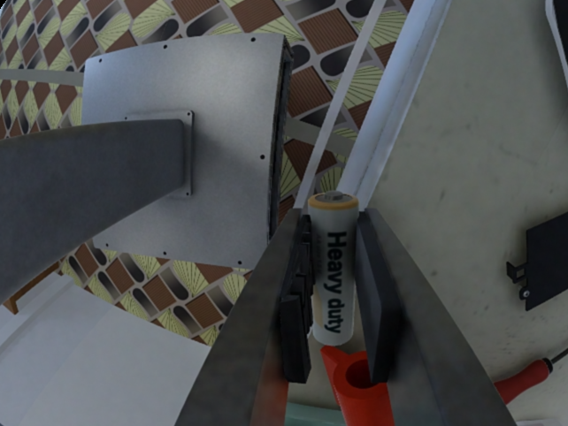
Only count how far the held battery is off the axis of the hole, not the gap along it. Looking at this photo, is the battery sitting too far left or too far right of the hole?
It's sitting too far left.
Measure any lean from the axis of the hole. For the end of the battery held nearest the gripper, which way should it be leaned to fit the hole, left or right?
left
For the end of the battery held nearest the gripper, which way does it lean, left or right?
right
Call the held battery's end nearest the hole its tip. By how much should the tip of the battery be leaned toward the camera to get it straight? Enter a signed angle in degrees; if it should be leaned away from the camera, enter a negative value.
2°
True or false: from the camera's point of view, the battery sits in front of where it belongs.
False
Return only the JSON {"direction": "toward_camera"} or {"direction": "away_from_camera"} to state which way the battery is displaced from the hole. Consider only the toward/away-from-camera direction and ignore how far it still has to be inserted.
{"direction": "away_from_camera"}
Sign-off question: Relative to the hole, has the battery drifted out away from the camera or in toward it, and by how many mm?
Out away from the camera, 2.5 mm
